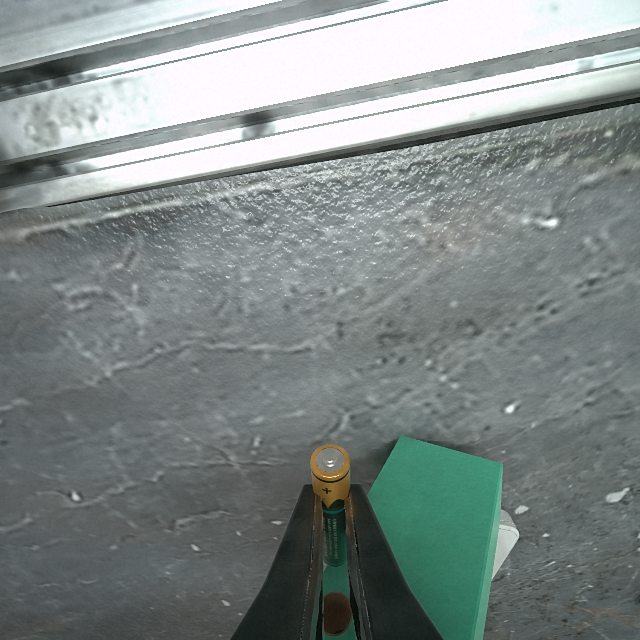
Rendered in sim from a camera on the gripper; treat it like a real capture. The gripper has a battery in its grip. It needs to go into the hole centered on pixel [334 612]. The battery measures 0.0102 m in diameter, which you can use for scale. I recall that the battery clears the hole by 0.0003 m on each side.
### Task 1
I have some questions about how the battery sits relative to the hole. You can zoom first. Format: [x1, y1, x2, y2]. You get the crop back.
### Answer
[220, 370, 480, 630]
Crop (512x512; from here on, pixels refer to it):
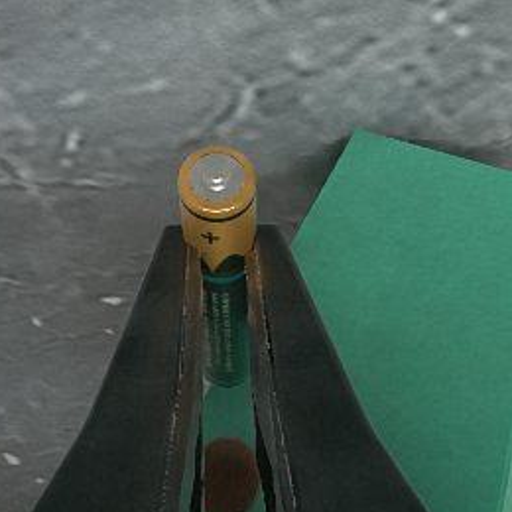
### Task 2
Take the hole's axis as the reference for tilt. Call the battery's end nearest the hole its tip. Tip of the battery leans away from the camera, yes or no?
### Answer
Yes
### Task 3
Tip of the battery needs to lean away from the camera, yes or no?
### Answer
No
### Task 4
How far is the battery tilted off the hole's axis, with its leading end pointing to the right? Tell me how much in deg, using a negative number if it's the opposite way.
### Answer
-4
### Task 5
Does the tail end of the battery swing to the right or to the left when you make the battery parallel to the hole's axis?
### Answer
left
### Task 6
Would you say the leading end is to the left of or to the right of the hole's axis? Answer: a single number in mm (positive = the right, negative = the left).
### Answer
4.2
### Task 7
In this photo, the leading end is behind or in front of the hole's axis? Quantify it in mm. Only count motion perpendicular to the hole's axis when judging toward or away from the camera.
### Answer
6.6 mm behind
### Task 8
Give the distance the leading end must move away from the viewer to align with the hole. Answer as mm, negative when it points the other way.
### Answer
-6.6
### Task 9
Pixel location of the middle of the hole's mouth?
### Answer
[224, 477]
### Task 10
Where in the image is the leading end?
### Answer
[226, 354]
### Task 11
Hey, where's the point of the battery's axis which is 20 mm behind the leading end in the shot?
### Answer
[222, 282]
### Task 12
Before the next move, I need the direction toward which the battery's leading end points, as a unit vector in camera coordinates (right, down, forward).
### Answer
[0.05, 0.88, 0.48]
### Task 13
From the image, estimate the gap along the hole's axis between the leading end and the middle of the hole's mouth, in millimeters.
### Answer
17.5
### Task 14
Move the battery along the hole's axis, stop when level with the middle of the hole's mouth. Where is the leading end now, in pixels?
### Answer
[240, 425]
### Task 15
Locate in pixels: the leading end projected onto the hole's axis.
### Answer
[209, 405]
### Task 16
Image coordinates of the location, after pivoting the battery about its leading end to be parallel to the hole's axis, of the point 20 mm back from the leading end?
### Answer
[208, 263]
